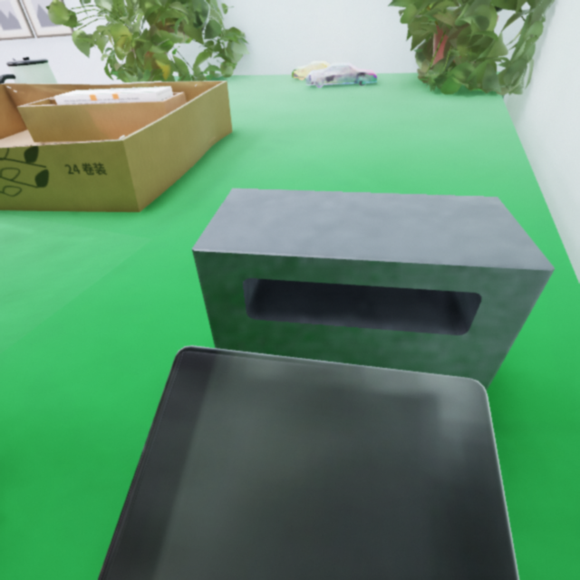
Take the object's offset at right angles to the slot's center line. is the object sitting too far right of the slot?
no
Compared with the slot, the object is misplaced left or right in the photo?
Left
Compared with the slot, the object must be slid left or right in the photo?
Right
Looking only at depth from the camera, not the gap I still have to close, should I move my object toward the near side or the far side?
Toward the far side.
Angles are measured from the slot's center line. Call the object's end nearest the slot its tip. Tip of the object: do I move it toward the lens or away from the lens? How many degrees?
Away from the lens, 17°
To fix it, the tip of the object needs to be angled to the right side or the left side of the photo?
It needs to be angled to the left side.
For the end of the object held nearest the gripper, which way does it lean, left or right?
left
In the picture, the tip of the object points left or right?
right
